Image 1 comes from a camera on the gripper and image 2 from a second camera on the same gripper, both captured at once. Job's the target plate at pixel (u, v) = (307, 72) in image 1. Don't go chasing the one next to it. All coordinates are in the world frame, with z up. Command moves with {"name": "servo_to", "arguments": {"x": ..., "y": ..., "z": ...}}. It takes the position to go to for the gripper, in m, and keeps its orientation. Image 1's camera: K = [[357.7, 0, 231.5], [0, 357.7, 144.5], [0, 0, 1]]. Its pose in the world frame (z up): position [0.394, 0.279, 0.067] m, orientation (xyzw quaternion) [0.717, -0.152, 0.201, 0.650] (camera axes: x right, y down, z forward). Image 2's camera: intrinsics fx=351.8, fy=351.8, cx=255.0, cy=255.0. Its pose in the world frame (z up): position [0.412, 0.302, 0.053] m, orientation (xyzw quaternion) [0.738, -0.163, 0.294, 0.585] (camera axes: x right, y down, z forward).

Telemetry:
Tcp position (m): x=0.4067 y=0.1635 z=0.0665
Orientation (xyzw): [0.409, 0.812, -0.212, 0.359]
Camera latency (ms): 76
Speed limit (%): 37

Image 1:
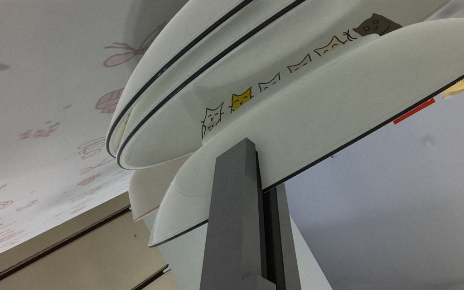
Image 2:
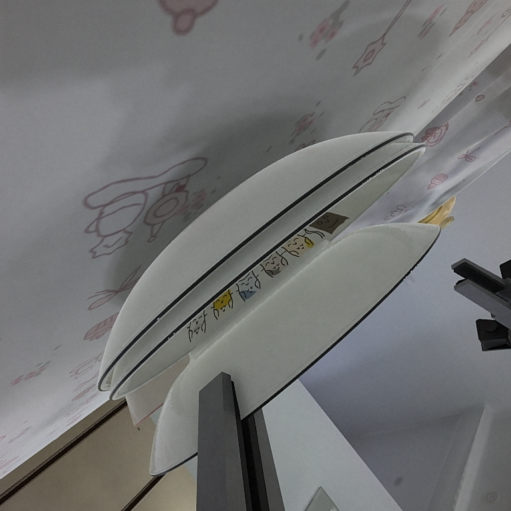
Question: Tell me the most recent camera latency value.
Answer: 76 ms
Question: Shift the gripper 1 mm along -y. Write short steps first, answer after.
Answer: Now at x=0.4067 y=0.1635 z=0.0665
Move by x=0.0000 y=-0.0010 z=0.0000
x: 0.4067 + 0.0000 = 0.4067
y: 0.1635 - 0.0010 = 0.1625
z: 0.0665 + 0.0000 = 0.0665
So: {"name": "servo_to", "arguments": {"x": 0.4067, "y": 0.1625, "z": 0.0665}}
